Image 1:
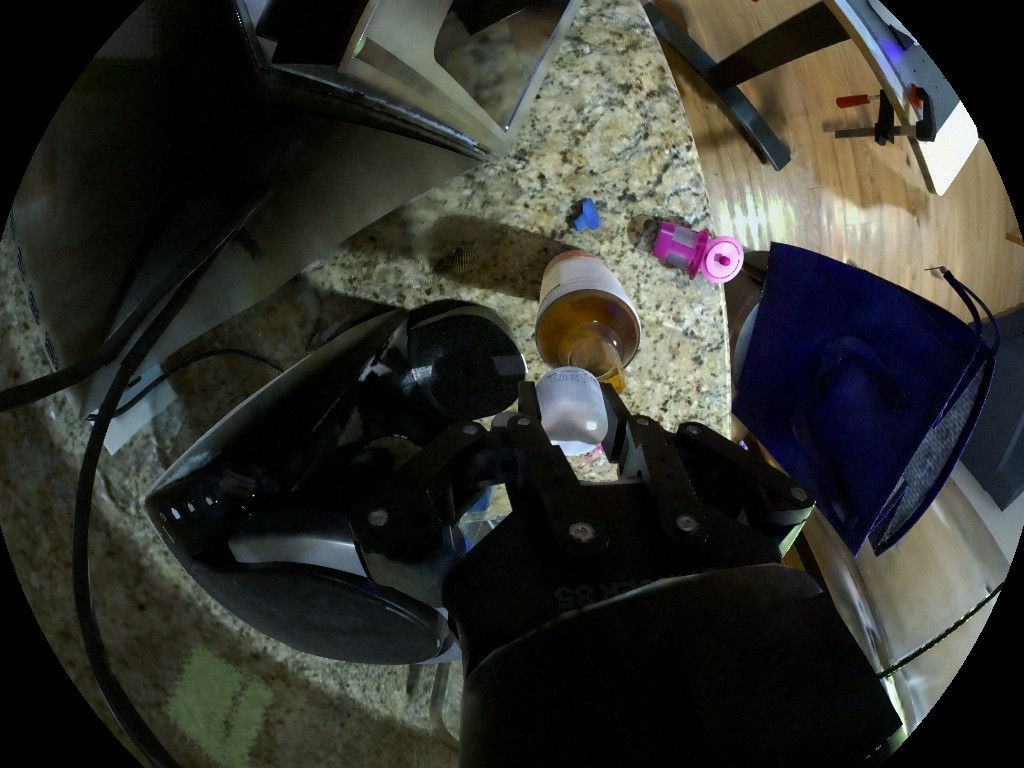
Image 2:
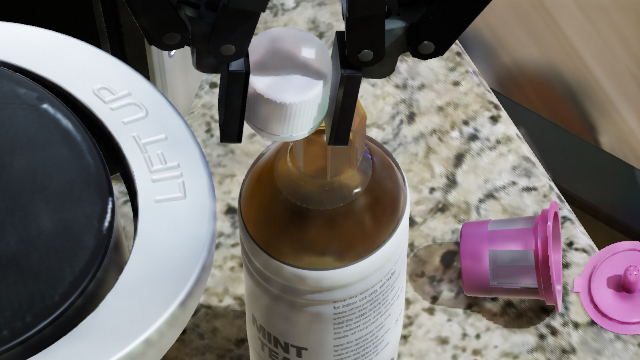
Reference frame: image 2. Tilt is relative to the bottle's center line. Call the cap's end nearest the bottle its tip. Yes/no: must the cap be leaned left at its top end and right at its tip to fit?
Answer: yes
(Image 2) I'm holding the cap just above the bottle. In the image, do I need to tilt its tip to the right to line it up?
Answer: Yes
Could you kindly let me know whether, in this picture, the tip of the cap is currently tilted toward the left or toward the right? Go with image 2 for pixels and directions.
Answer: The tip is tilted toward the left.
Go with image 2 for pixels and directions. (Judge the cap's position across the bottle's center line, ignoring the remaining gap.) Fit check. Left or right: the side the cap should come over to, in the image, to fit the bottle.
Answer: Right
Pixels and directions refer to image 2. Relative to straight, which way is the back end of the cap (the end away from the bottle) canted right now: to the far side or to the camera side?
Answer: Camera side
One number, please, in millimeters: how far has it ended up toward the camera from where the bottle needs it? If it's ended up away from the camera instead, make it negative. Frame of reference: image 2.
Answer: +3 mm
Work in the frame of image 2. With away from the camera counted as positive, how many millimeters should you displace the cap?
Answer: 3 mm
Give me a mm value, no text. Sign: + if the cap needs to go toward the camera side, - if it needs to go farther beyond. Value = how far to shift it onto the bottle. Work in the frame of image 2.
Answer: -3
